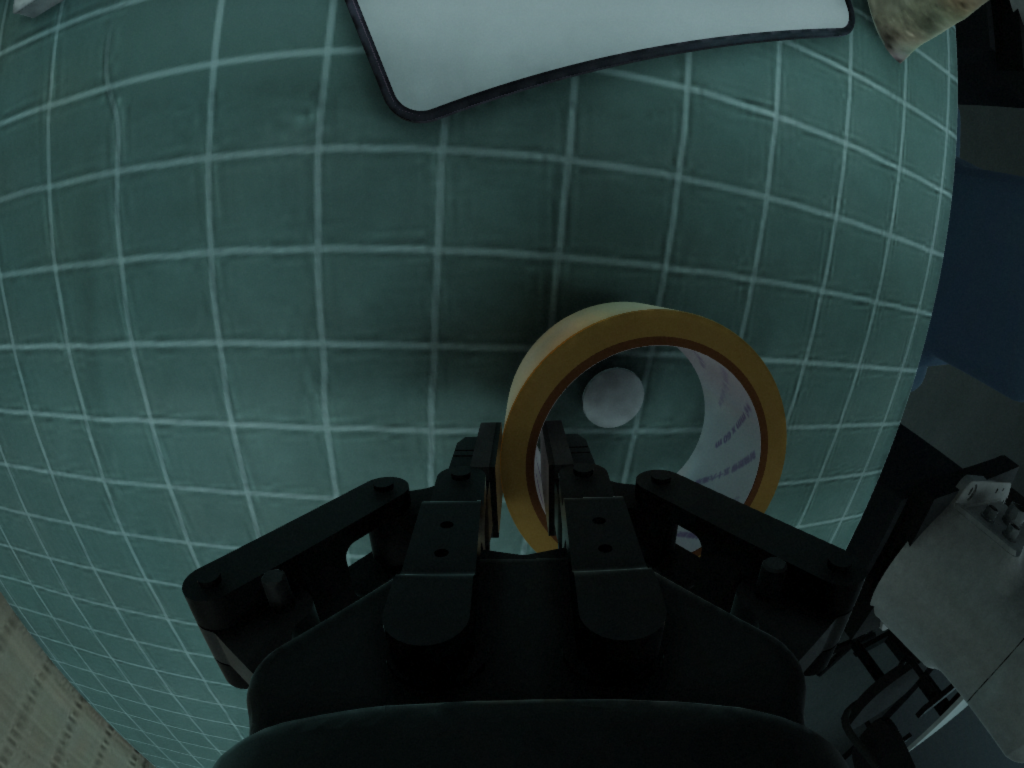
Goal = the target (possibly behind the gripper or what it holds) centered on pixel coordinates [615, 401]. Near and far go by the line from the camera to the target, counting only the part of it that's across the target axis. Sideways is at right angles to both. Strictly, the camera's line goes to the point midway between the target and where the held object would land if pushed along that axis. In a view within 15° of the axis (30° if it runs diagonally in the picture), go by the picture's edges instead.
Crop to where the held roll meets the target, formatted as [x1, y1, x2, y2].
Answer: [370, 190, 750, 570]
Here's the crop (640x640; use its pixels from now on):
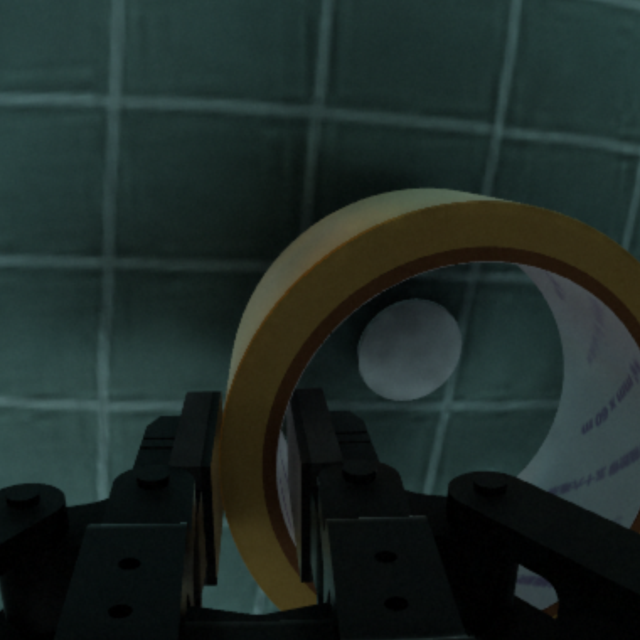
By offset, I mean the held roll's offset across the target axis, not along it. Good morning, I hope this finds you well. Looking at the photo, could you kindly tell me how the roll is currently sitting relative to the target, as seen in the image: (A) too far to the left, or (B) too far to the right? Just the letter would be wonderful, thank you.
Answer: A
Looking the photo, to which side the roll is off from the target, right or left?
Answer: Left
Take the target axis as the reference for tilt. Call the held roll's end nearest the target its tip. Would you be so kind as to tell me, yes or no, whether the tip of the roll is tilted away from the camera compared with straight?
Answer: Yes
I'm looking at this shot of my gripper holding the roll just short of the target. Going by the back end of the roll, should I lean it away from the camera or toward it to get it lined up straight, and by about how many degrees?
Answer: Away from the camera, 15°
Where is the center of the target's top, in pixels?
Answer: (414, 355)
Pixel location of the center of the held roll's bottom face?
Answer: (423, 382)
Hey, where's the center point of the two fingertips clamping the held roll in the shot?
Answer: (256, 450)
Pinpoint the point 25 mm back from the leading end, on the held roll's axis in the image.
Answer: (444, 414)
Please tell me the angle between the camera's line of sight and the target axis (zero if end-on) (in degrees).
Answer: 33 degrees
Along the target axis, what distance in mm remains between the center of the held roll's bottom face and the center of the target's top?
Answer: 13 mm
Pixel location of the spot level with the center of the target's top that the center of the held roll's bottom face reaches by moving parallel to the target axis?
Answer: (406, 360)
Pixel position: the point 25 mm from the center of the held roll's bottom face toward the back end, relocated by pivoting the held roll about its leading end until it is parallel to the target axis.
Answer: (460, 435)
